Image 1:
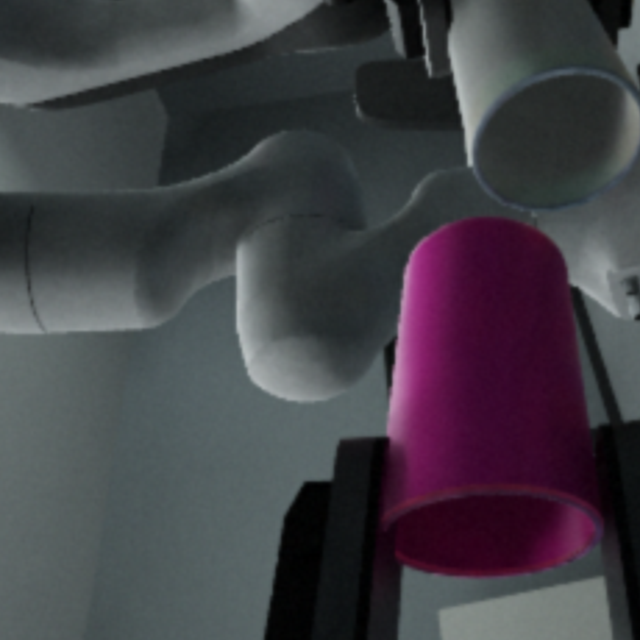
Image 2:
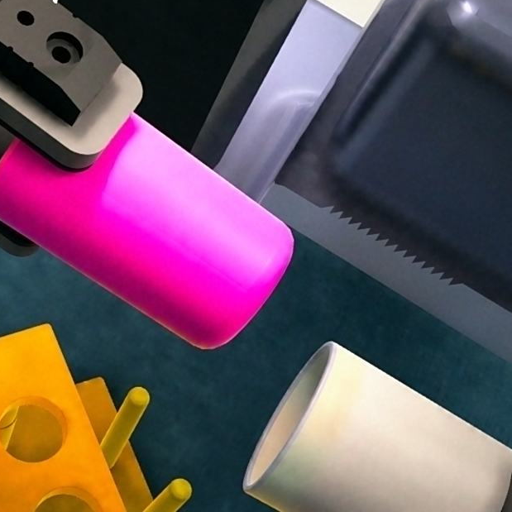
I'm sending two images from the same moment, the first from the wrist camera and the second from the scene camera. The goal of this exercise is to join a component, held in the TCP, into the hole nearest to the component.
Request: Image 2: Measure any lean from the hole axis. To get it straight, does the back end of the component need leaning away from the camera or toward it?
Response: Away from the camera

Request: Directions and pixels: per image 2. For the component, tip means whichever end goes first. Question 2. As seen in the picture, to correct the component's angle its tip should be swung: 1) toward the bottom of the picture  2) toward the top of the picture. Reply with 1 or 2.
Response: 2

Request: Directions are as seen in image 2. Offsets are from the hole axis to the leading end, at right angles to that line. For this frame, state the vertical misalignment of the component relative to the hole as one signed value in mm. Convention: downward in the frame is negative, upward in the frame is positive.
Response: +17.2 mm

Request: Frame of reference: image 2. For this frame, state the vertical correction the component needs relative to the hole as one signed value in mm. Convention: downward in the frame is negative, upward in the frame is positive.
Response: -17.2 mm

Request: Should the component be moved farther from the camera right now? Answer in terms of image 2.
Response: Yes
